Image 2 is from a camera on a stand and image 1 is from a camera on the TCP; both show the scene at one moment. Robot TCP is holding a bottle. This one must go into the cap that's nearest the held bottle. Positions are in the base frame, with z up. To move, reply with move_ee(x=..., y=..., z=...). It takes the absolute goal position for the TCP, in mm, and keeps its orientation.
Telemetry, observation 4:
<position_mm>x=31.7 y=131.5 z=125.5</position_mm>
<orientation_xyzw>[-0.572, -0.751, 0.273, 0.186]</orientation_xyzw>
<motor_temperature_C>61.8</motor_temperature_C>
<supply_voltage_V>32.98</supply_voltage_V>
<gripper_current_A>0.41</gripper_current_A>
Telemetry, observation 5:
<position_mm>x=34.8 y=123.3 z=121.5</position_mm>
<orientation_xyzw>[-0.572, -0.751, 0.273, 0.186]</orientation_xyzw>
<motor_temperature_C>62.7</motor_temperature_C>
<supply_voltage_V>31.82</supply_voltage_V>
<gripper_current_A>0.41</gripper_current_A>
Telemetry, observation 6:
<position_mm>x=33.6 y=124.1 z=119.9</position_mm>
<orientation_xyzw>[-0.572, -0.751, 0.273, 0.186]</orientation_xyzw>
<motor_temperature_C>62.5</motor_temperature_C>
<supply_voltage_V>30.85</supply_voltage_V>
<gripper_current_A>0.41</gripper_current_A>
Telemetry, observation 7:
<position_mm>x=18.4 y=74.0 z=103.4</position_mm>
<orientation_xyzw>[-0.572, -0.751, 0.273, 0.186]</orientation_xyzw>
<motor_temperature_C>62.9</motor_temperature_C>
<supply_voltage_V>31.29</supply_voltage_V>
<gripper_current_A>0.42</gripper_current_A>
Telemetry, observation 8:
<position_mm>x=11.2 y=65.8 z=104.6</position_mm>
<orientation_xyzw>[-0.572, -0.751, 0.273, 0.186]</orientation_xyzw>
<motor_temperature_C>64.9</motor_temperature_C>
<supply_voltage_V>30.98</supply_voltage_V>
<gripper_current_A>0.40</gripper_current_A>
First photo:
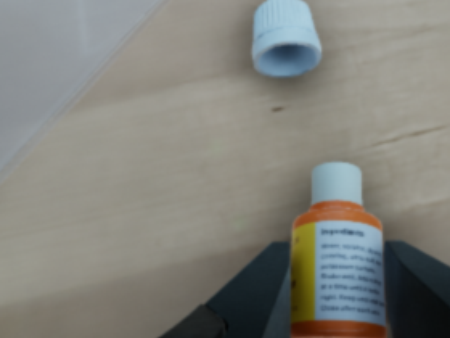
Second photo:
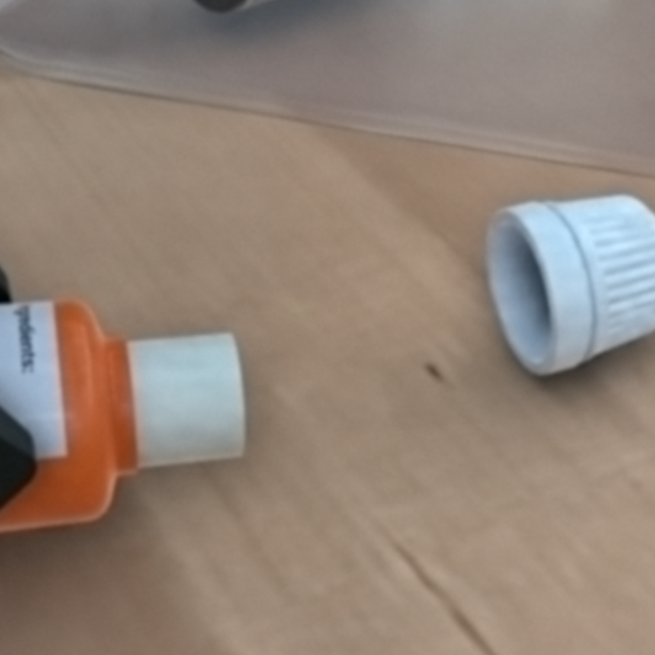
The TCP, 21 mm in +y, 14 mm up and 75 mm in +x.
move_ee(x=86.2, y=86.8, z=118.6)

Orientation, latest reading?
[-0.572, -0.751, 0.273, 0.186]

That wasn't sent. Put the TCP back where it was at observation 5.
move_ee(x=34.8, y=123.3, z=121.5)
